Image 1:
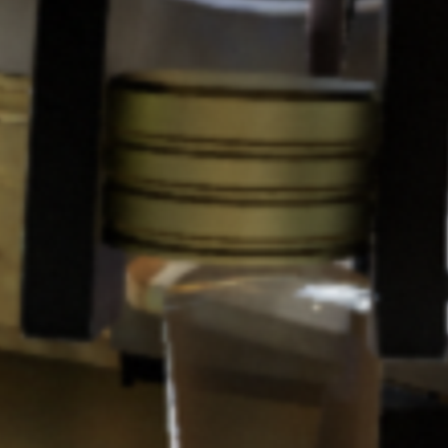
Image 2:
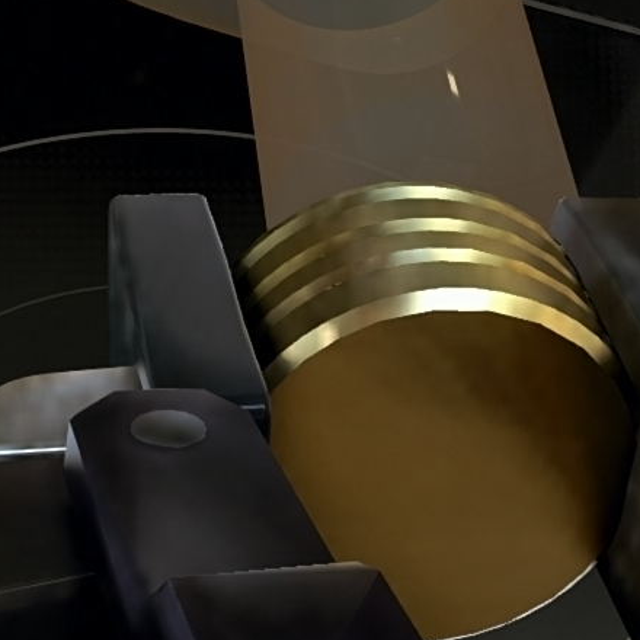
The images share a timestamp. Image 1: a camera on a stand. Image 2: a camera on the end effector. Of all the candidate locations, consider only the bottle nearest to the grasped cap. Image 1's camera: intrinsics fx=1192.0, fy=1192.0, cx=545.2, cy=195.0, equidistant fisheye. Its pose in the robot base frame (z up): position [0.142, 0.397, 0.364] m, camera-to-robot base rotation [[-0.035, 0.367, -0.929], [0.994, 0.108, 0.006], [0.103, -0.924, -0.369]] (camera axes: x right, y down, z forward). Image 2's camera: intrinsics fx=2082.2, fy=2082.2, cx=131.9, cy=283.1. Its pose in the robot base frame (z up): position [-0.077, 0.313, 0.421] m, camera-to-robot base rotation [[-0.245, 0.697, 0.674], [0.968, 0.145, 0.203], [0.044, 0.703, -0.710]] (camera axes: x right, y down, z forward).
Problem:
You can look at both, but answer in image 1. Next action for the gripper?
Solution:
Swing the grasped cap's rear end 13.9° toward the viewer, pivoting on its leading end. Shift the grasped cap 3.7 mm to the right and 3.1 mm away from the viewer. Then slide it straight on.
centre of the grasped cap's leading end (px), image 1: [240, 237]
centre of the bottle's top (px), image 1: [273, 300]
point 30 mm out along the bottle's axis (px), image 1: [279, 38]
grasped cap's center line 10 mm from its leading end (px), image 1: [243, 142]
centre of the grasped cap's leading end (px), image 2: [392, 356]
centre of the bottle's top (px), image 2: [426, 245]
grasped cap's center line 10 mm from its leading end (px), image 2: [416, 430]
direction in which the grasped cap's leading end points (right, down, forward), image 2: [-0.07, -0.51, 0.86]
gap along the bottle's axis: 9.1 mm
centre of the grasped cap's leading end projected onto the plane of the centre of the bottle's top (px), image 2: [377, 274]
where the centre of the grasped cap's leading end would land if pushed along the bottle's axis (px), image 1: [240, 313]
